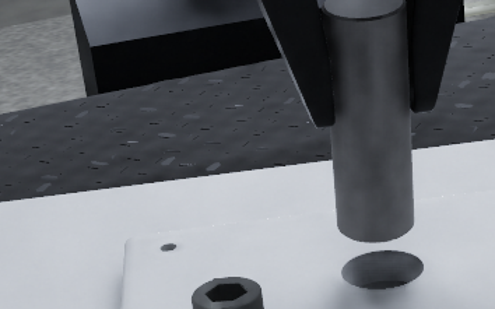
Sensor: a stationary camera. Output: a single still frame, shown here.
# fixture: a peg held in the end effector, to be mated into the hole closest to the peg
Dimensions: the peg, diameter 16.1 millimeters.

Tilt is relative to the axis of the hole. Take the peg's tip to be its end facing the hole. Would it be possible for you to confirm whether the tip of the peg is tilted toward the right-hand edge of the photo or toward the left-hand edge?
It is tilted toward the left-hand edge.
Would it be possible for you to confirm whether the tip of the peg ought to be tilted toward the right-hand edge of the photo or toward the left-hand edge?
It ought to be tilted toward the right-hand edge.
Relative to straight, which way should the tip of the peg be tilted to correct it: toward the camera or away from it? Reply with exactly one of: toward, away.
toward
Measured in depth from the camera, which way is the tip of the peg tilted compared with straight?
Away from the camera
